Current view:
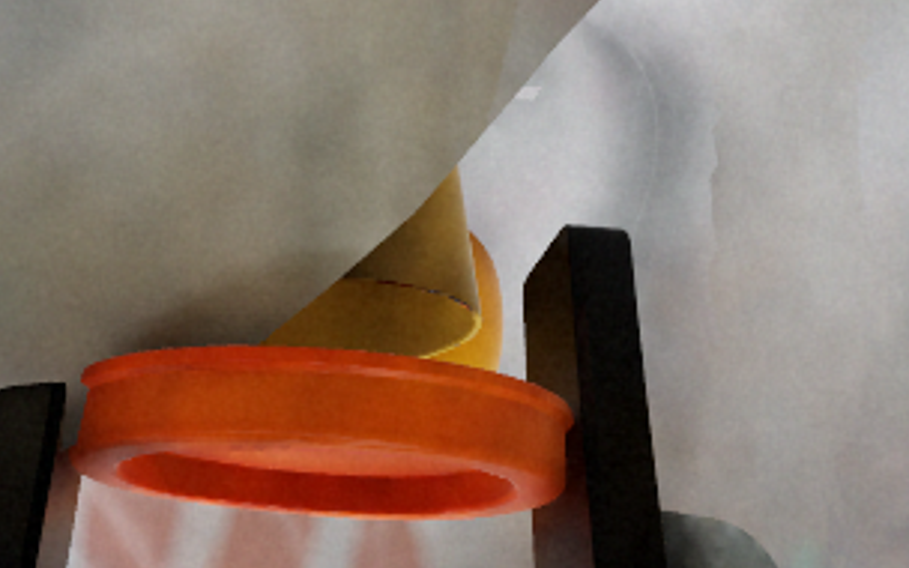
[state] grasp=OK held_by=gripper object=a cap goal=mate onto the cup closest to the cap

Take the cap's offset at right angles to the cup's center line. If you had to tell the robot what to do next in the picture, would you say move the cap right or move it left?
I'd say move it left.
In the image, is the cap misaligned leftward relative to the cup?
No
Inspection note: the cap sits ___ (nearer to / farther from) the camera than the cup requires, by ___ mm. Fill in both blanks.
Nearer to, 17.7 mm
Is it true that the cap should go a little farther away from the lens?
Yes
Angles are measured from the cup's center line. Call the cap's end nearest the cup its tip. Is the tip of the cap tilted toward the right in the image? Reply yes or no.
yes
